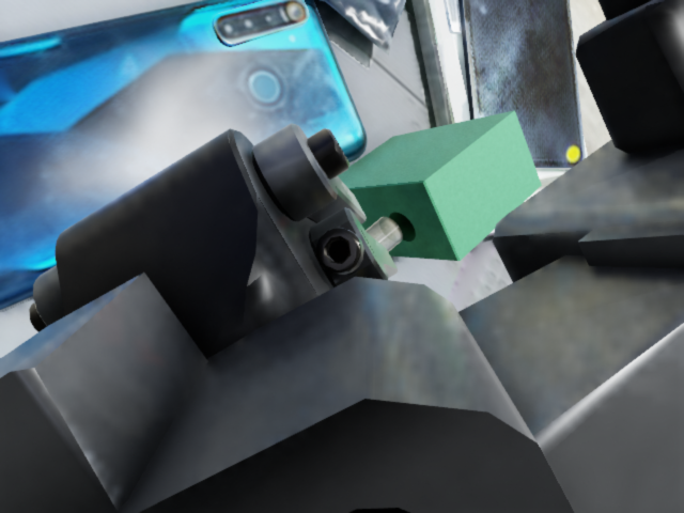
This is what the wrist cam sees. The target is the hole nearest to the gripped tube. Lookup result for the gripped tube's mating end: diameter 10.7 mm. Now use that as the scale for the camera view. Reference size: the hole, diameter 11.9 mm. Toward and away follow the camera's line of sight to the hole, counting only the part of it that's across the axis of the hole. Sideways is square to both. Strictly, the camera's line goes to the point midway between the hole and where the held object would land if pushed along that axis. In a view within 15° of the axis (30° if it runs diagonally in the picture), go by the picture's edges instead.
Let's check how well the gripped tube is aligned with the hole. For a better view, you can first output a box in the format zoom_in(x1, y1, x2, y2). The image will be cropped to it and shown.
zoom_in(330, 170, 440, 280)
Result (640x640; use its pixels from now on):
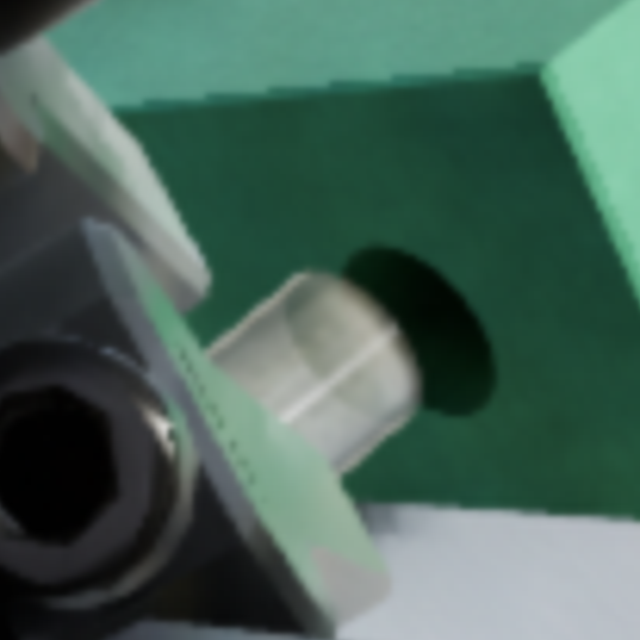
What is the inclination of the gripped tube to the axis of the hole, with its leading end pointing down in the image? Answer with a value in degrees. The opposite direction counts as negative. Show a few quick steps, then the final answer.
Leading end at (351, 347)
10 mm back along its center line: (240, 441)
If it were straight, that would be at (238, 438)
The difference has a component of 3.2 px down in the image
At about 17.15 px/mm, that's 3.2 / 17.15 = 0.2 mm
Its back end leans asin(0.2 / 10) = 1° that way, so its leading end points up in the image
Final answer: -1
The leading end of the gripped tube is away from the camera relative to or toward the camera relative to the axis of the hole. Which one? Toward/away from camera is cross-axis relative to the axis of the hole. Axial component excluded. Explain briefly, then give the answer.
Leading end at (351, 347), hole at (417, 331)
Gap along the axis ≈ 2.9 mm
Pushed straight in, it lands at (383, 321)
Its miss has a component of 19.6 px away from the camera
Scale that way ≈ 9.15 px/mm
Offset = 19.6 / 9.15 = 2.1 mm
Final answer: Away
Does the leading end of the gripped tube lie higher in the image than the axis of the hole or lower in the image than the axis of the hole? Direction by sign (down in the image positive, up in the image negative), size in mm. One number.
-1.7
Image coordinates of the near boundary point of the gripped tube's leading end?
(390, 315)
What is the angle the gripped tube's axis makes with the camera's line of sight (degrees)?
58°
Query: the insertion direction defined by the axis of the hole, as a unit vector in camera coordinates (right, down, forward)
[0.70, -0.56, 0.44]
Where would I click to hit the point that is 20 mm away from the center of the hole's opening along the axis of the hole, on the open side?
(186, 519)
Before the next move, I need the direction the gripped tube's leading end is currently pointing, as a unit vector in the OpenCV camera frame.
[0.69, -0.57, 0.45]
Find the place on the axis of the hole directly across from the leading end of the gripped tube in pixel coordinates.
(385, 357)
